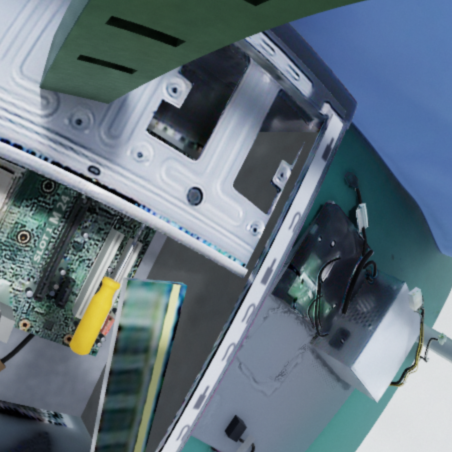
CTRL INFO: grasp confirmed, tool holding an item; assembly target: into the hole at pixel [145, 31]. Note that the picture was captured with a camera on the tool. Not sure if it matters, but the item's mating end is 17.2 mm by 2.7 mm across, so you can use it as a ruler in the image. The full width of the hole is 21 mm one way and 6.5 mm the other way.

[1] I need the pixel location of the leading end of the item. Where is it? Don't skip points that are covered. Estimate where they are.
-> (156, 280)
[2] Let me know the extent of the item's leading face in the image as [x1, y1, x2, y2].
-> [123, 276, 187, 285]
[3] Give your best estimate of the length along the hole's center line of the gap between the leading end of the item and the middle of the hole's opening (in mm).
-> 65.7 mm
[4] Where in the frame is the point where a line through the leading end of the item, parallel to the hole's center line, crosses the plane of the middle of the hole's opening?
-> (216, 37)
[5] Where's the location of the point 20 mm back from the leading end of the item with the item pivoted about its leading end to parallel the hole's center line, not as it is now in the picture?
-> (139, 352)
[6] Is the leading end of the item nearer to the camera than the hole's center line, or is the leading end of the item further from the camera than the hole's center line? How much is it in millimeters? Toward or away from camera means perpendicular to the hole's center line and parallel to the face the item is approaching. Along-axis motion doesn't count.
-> nearer, 7.5 mm
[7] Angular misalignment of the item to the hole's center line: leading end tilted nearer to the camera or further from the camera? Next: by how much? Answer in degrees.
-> 0°
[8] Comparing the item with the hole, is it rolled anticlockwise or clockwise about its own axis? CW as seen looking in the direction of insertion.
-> clockwise
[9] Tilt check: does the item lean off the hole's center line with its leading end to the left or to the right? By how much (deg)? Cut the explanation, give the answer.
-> left, 1°
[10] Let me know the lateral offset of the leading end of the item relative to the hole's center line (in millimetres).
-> 19.3 mm
